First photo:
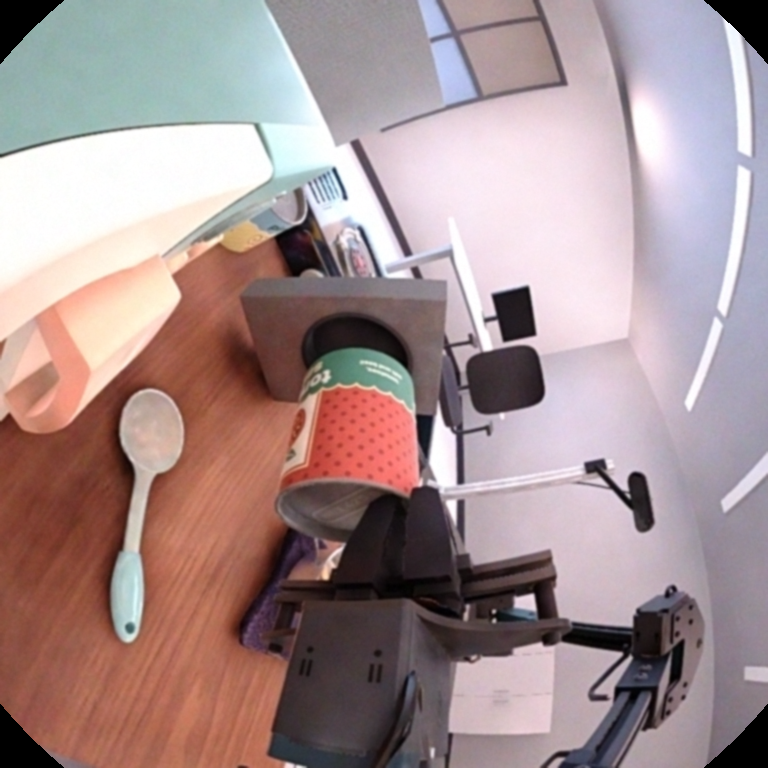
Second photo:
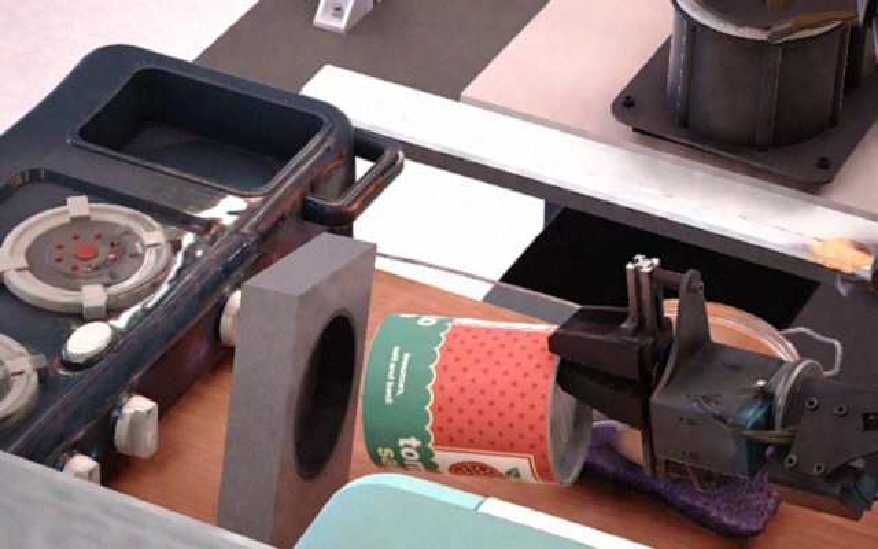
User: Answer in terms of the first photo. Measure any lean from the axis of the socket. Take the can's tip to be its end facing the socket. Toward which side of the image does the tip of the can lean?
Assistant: Left
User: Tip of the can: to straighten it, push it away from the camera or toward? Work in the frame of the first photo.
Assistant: Toward
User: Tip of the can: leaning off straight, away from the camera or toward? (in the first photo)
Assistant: Away
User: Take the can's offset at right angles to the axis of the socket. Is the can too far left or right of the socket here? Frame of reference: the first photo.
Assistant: right
